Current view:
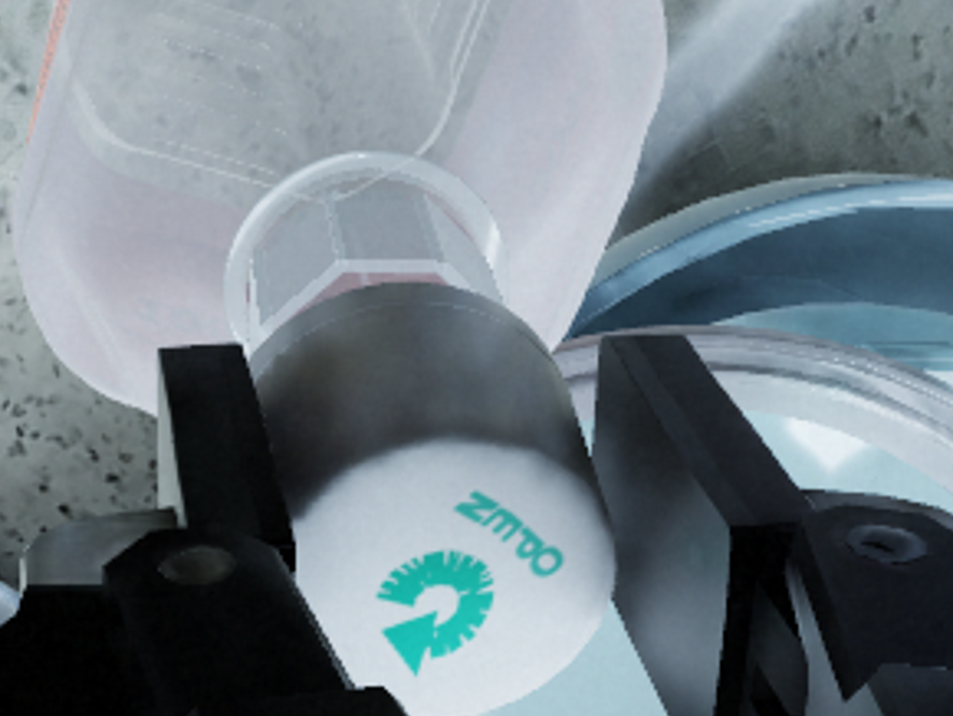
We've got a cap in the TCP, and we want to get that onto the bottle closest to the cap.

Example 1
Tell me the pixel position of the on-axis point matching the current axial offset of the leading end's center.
[405, 473]
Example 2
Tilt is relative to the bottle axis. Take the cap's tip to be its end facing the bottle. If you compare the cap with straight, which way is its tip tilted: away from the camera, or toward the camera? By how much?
Toward the camera, 5 degrees
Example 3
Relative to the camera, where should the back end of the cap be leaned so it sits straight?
Toward the camera
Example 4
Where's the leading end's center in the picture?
[393, 435]
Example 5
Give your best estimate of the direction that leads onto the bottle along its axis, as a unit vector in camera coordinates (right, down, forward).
[0.01, -0.41, 0.91]
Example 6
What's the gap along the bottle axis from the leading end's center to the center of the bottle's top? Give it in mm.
20.4 mm
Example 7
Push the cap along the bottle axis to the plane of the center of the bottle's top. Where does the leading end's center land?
[371, 339]
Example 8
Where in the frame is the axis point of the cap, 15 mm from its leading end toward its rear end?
[419, 529]
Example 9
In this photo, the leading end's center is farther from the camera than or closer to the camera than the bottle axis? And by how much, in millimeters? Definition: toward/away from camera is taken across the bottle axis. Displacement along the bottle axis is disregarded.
4.4 mm closer
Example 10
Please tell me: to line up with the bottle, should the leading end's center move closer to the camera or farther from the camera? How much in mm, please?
4.4 mm farther
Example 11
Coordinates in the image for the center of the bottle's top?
[383, 376]
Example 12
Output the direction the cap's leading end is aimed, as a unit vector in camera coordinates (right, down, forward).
[-0.04, -0.48, 0.87]
